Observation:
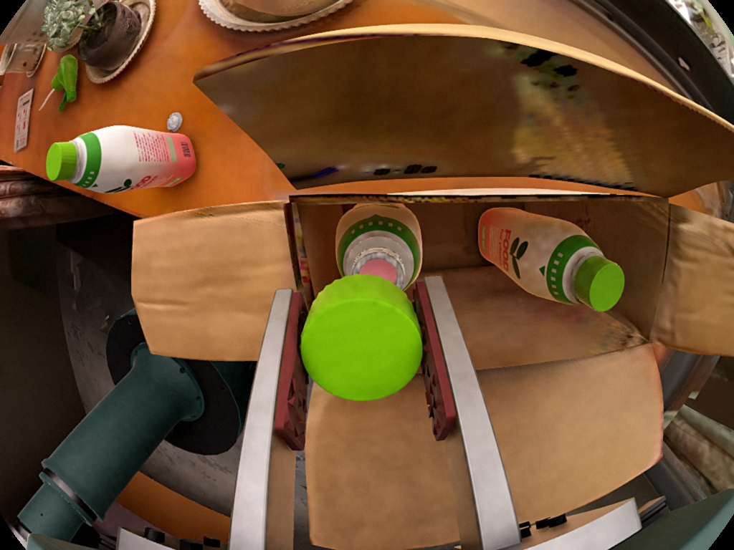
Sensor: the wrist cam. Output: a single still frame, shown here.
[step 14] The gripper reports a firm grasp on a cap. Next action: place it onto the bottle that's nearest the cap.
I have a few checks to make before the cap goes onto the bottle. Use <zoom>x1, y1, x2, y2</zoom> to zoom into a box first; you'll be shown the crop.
<zoom>240, 180, 460, 400</zoom>
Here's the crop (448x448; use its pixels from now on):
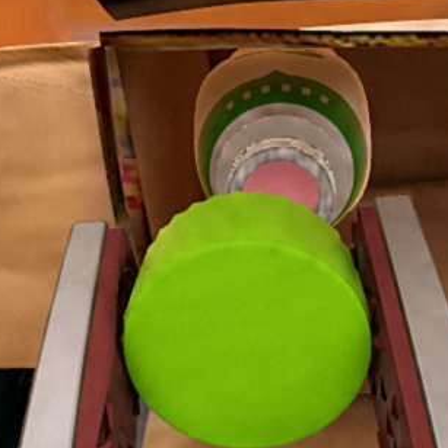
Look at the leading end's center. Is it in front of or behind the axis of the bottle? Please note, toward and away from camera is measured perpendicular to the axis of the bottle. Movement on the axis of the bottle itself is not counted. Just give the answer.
in front
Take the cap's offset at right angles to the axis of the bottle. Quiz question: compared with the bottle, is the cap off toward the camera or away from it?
Toward it
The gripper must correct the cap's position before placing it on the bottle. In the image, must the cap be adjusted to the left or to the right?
To the right
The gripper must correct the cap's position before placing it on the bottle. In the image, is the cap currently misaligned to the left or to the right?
To the left
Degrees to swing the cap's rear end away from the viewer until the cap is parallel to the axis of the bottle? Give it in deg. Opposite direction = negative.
1
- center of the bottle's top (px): (280,198)
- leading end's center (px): (248,296)
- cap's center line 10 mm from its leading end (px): (247,331)
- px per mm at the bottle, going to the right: 4.2
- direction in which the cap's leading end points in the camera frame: [-0.01, -0.29, 0.96]
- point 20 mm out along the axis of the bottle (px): (279,228)
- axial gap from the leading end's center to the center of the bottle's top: 60 mm
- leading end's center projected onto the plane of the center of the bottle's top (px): (264,180)
